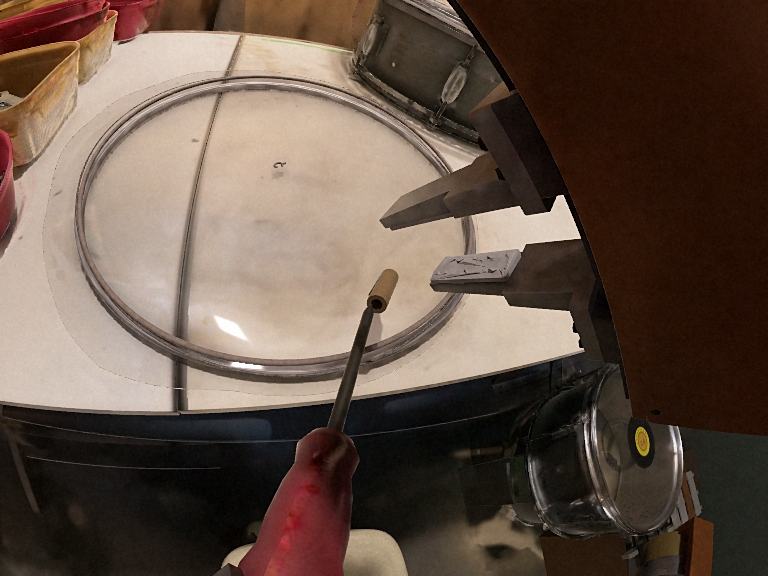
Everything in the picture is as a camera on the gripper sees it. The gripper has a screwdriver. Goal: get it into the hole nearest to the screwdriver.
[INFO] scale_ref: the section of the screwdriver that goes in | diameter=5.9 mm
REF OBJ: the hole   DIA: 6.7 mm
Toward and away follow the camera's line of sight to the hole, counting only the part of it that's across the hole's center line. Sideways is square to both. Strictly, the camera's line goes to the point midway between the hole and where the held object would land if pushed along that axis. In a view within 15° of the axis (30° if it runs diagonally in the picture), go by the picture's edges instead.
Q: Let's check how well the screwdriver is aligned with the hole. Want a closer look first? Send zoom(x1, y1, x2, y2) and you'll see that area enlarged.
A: zoom(330, 260, 430, 360)
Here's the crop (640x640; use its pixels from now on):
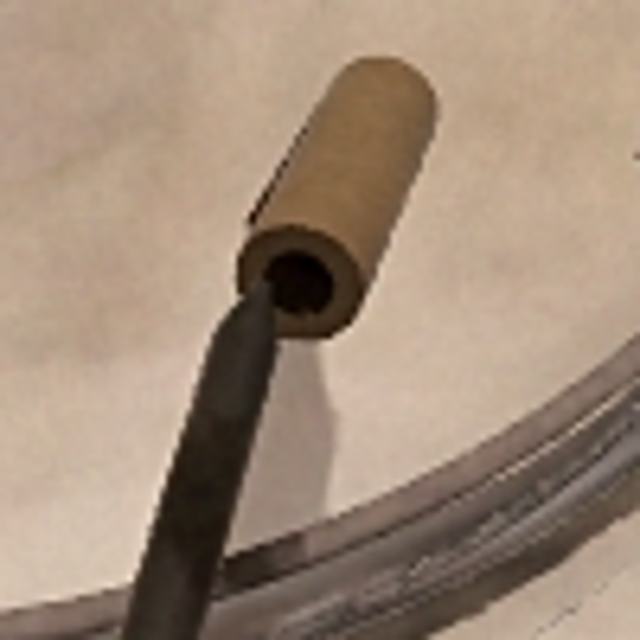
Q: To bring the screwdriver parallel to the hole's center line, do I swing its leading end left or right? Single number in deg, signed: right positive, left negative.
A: 5.7
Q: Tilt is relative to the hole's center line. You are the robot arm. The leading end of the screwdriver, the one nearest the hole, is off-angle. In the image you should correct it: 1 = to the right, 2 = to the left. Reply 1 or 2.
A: 1
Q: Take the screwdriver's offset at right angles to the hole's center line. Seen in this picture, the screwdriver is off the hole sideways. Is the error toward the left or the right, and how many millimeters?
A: Toward the left, 2.8 mm
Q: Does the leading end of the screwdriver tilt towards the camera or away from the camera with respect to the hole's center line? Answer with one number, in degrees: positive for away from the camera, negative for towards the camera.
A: -1.3
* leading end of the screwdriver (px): [262, 287]
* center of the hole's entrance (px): [298, 284]
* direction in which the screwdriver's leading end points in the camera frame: [0.12, -0.49, 0.87]
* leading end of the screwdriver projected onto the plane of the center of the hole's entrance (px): [269, 273]
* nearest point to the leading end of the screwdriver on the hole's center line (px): [292, 298]
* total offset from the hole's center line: 2.9 mm
